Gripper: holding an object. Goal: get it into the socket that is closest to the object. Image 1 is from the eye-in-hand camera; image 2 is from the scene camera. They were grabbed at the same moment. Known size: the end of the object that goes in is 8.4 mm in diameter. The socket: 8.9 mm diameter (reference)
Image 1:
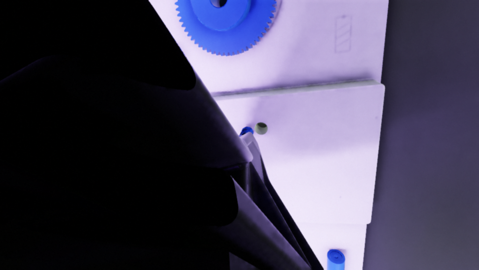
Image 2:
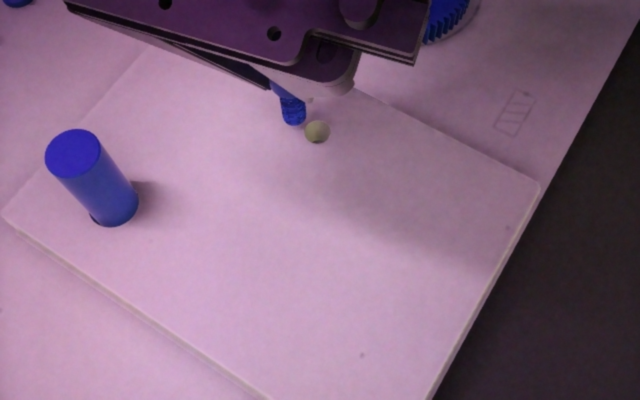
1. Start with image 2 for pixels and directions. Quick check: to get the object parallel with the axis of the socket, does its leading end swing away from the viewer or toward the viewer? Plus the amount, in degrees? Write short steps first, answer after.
If it were straight, the object would be seen about 32° from end-on
It's seen about 32° from end-on
Its rear end leans 32 - 32 = 0°
Answer: 0°
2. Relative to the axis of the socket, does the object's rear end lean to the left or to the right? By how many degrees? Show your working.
Leading end at (294, 115)
10 mm back along its center line: (292, 99)
If it were straight, that would be at (292, 99)
The difference has a component of 0.1 px to the left
At about 3.01 px/mm, that's 0.1 / 3.01 = 0.0 mm
Its rear end leans asin(0.0 / 10) = 0° that way
Answer: 0°
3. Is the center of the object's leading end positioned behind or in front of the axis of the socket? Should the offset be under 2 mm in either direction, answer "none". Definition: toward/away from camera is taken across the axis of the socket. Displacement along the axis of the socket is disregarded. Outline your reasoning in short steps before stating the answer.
Image 2: leading end at (294, 115), socket at (317, 131)
Image 1: leading end at (247, 131), socket at (261, 128)
Let g be the gap along the axis, d the offset away from image 2's camera, and s the offset to the right in image 2
s ≈ -7.4 mm
In image 2 it looks 6.2 mm out along the axis: 0.5 g + 0.87 d + 0.03 s = 6.2
In image 1 it looks 4.7 mm out along the axis: 0.37 g - 0.49 d - 0.79 s = 4.7
Solving: g = 3.8 mm, d = 5.2 mm
Answer: behind
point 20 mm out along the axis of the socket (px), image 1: (257, 140)
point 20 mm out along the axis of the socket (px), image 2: (315, 100)
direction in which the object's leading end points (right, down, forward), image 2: [0.03, 0.40, 0.91]
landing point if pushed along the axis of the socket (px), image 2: (295, 121)
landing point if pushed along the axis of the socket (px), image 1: (248, 130)
